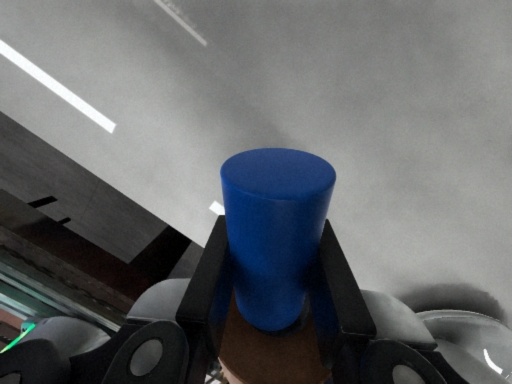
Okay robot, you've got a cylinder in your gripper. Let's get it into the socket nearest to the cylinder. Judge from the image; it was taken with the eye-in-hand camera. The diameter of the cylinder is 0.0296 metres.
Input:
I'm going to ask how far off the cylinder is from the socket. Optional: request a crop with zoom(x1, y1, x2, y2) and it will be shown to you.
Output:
zoom(110, 100, 380, 370)
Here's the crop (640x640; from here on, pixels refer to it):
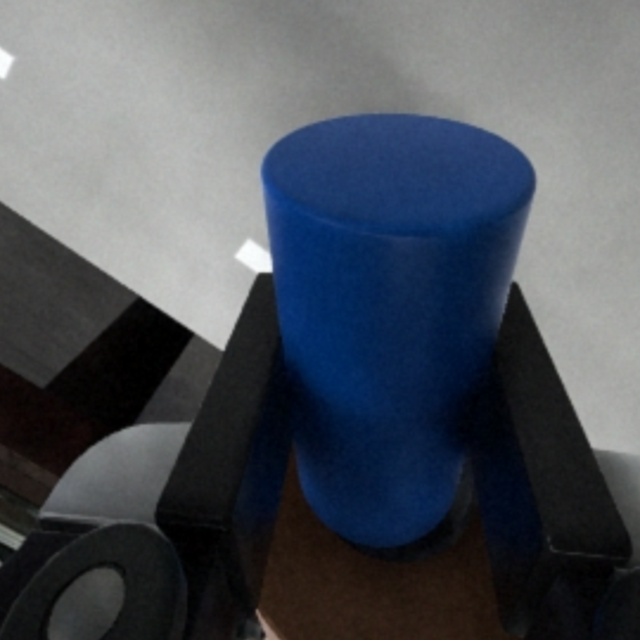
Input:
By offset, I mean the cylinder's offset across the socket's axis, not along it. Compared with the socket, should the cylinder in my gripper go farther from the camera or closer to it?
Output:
It should go farther from the camera.
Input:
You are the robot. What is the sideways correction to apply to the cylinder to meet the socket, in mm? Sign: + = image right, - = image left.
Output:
+2.9 mm
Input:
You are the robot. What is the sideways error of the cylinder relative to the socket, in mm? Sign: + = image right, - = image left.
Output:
-2.9 mm
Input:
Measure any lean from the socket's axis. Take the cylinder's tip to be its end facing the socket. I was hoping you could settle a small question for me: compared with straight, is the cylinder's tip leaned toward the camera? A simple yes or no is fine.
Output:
Yes
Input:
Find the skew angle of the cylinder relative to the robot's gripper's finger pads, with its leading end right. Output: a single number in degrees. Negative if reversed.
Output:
-0.1
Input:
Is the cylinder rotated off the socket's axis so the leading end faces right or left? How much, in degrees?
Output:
Right, 1.4 degrees
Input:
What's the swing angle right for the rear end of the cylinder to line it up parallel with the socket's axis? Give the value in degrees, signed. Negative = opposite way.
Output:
1.4
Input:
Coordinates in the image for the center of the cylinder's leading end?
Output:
(377, 454)
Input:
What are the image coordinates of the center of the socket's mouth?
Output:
(392, 456)
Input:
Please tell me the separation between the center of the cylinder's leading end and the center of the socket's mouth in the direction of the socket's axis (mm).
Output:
3.3 mm
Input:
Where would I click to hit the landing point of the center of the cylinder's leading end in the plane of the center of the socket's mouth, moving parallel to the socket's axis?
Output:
(376, 463)
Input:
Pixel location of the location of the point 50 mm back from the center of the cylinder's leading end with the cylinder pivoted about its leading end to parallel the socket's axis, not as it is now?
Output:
(397, 247)
